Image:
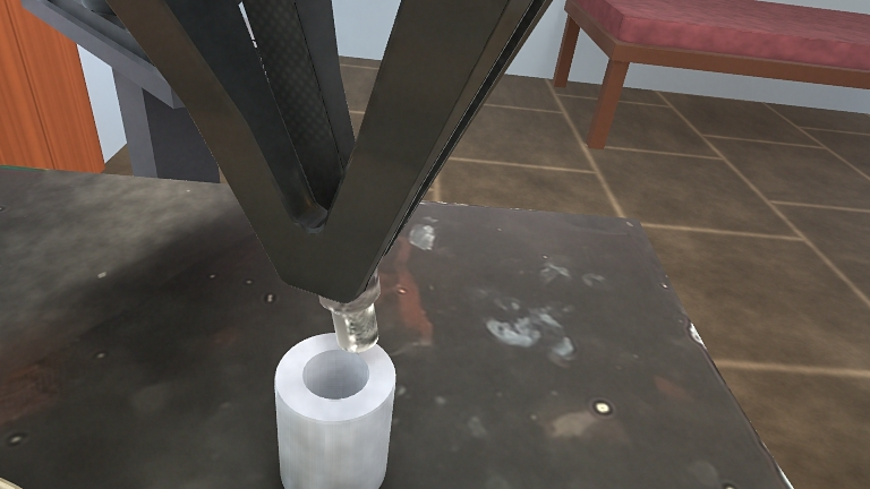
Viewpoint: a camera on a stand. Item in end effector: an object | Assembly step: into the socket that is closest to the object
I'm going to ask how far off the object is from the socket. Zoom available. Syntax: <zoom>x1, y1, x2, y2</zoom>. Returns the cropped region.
<zoom>260, 250, 450, 440</zoom>
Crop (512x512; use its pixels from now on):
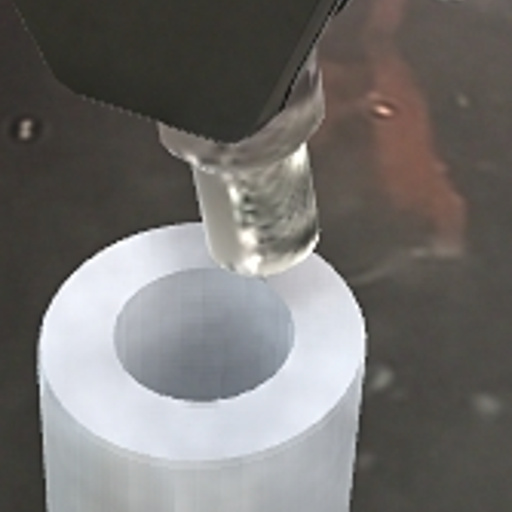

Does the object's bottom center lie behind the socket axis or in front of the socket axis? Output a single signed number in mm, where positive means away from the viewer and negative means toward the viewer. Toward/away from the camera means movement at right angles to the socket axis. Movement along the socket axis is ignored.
+6.0

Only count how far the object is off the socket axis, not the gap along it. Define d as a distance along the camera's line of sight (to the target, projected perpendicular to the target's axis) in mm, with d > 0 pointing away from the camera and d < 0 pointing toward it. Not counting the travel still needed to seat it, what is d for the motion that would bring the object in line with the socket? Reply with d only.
-6.0
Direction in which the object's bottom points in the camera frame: [0.08, 0.87, 0.48]
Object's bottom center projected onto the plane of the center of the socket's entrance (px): (263, 274)
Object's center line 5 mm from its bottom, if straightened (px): (267, 193)
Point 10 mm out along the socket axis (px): (207, 232)
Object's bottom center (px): (264, 242)

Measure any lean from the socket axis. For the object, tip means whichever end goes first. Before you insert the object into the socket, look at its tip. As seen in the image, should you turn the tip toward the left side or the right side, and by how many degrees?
The left side, 10 degrees

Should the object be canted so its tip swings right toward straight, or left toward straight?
Left
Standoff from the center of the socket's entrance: 3.3 mm
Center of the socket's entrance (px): (205, 331)
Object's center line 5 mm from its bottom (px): (255, 189)

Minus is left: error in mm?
4.2 mm

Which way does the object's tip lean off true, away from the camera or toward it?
Toward

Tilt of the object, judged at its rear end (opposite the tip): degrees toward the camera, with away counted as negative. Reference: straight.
-6°
